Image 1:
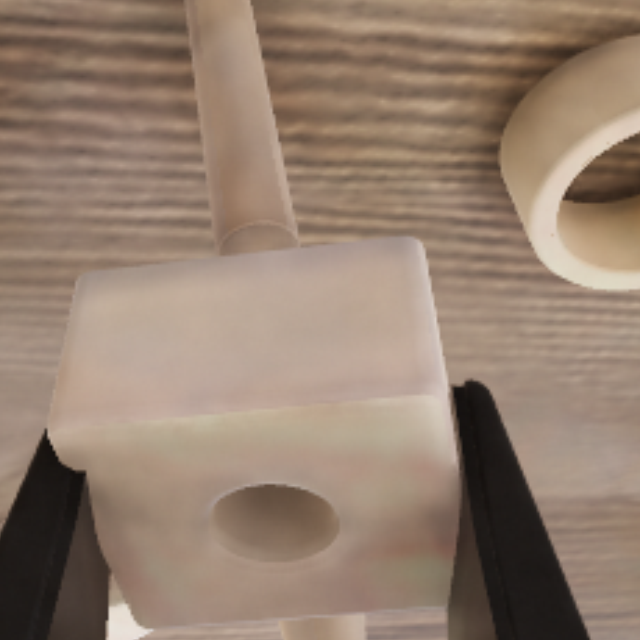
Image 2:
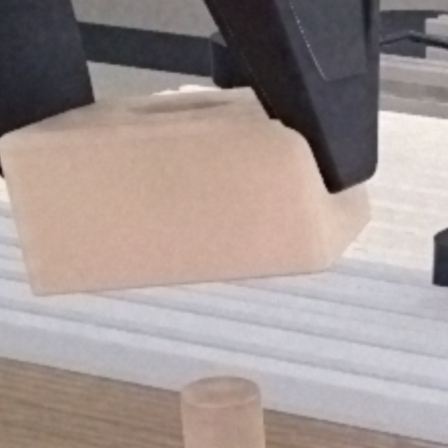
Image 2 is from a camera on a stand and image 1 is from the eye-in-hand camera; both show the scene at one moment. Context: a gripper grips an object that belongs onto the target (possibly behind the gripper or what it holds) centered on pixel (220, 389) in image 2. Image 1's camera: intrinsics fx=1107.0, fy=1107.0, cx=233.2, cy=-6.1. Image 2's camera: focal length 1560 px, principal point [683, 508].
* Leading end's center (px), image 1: [275, 362]
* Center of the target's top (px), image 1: [259, 253]
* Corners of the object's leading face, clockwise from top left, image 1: [72, 271], [423, 228], [458, 445], [153, 474]
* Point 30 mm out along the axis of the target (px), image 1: [306, 538]
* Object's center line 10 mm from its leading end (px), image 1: [274, 461]
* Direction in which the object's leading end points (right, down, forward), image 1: [0.04, -0.54, 0.84]
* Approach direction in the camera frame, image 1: [-0.11, -0.57, 0.81]
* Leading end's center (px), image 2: [215, 254]
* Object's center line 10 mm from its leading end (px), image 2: [197, 160]
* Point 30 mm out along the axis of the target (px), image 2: [198, 115]
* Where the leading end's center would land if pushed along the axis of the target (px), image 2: [225, 382]
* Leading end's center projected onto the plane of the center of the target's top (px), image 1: [255, 240]

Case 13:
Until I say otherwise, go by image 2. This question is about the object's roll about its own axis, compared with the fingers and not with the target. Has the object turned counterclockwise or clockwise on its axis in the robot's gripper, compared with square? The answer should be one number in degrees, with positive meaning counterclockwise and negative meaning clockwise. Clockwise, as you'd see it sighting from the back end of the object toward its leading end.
10

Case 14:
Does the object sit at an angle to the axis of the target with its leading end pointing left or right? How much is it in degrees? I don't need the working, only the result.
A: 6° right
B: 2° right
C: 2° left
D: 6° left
A

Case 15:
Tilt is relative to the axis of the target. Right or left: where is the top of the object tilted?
left

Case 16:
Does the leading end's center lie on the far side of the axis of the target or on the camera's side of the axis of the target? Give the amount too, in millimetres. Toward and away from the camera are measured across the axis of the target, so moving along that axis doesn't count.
Far side, 2.0 mm

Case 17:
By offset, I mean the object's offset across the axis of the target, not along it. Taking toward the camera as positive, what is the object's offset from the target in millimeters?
-2.0 mm

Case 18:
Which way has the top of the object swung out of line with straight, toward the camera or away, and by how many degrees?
Away from the camera, 6°

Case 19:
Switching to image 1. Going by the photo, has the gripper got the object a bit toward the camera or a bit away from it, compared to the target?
A bit toward the camera, 2.1 mm.

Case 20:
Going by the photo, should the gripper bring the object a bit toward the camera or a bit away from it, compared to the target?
A bit away from the camera, 2.1 mm.

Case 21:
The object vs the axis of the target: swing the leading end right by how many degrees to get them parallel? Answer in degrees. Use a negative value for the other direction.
-8

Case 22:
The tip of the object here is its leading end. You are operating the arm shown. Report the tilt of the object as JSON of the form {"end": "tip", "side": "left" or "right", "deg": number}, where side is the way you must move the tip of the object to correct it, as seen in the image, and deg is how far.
{"end": "tip", "side": "left", "deg": 8}
